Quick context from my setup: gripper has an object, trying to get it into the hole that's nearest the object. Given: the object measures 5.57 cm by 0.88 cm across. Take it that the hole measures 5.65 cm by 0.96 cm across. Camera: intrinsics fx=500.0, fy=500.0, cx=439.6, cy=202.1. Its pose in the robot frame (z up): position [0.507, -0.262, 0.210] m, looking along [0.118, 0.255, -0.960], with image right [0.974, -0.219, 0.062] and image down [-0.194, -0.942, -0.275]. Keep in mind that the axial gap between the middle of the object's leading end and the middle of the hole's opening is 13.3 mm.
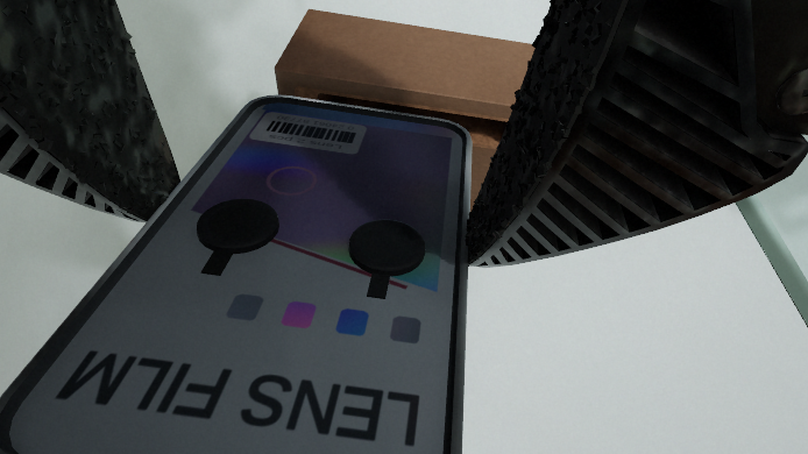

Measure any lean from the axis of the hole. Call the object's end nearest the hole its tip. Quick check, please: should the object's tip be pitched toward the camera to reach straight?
Yes
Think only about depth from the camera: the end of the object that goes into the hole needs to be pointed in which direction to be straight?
Toward the camera
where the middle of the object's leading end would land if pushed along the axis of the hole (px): [374, 89]
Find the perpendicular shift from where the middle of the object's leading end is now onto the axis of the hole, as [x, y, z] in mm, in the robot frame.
[9.5, -7.7, -7.8]
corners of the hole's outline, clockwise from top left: [315, 92], [515, 123], [507, 148], [317, 119]
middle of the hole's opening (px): [414, 121]
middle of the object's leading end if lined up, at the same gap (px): [407, 151]
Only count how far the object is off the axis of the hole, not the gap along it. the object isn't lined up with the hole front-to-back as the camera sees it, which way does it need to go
back, away from the camera
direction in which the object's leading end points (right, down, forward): [0.07, -0.60, 0.79]
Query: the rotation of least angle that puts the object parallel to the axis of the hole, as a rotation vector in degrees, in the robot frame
[9, -4, 0]
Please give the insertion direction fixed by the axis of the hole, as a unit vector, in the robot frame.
[0.32, 0.84, -0.44]
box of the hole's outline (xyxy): [315, 92, 515, 148]
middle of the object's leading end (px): [365, 119]
